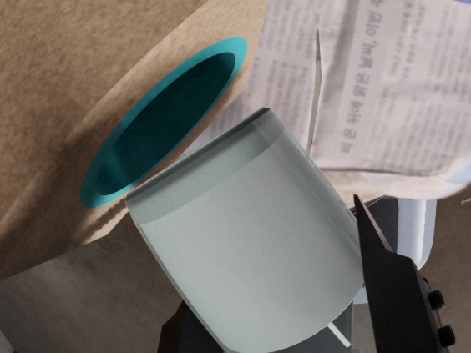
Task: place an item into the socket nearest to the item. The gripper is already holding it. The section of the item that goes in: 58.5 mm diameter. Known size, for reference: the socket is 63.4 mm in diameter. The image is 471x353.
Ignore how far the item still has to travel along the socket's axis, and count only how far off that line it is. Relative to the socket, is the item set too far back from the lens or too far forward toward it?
Too far forward toward the lens, 6.2 mm.

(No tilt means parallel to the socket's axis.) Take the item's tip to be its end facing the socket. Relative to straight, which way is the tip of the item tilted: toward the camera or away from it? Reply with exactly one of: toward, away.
toward

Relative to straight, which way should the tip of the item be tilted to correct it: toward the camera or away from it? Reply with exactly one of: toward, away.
away

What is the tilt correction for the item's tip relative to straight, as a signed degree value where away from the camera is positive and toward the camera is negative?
+8°

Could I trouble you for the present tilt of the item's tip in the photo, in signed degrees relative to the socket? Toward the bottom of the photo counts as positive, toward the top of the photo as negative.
-14°
